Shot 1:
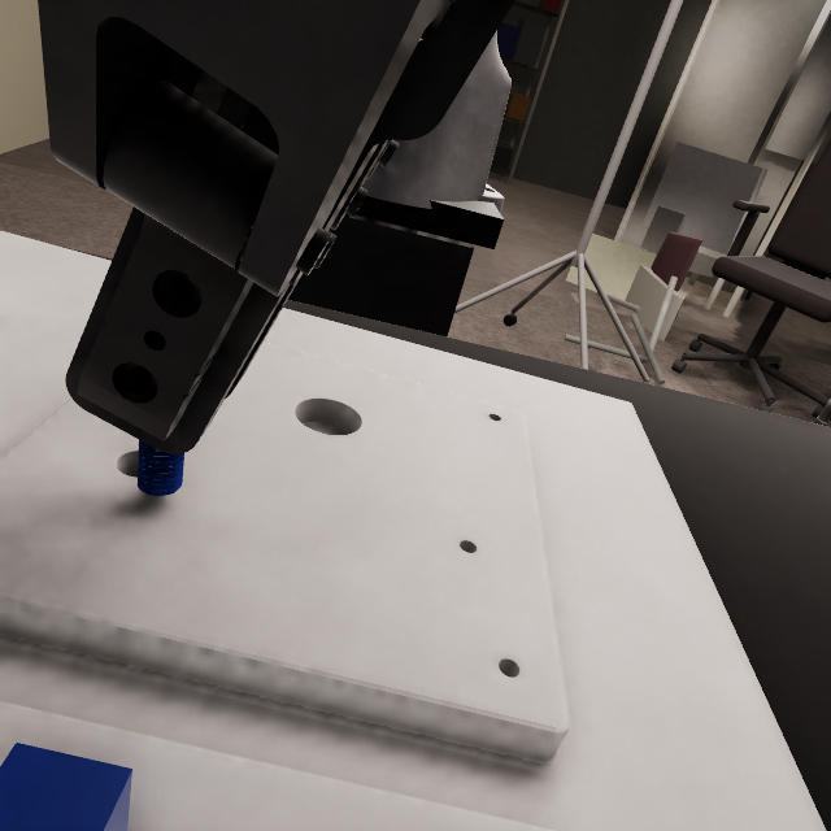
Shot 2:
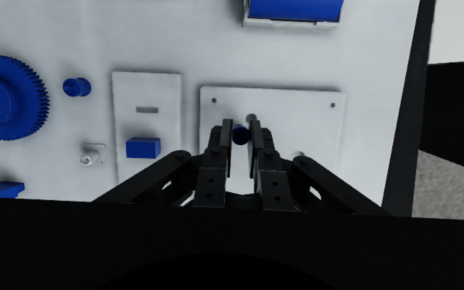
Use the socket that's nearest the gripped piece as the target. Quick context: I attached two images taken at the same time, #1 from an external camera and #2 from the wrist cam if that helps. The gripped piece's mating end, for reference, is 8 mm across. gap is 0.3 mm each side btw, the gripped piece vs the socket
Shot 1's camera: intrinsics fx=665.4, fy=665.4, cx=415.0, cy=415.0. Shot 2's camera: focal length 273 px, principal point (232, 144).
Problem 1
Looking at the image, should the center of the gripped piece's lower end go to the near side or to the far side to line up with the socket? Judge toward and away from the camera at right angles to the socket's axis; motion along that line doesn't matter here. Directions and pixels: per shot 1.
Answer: far side

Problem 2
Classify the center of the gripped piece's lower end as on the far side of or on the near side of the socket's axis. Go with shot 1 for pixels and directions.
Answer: near side
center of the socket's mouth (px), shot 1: (140, 463)
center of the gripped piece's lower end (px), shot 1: (160, 484)
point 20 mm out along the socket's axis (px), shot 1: (146, 378)
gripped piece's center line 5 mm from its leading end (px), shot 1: (161, 463)
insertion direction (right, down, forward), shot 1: [-0.25, 0.84, 0.48]
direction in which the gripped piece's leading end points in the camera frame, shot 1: [-0.23, 0.84, 0.49]
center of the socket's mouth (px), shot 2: (251, 119)
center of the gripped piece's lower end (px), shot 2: (239, 129)
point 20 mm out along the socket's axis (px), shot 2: (253, 123)
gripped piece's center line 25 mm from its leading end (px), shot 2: (240, 135)
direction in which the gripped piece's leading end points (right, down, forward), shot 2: [0.00, -0.22, 0.98]
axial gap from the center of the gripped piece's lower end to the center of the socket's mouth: 3.3 mm
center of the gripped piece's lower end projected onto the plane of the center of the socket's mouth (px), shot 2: (239, 128)
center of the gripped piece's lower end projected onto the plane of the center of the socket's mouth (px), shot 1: (158, 498)
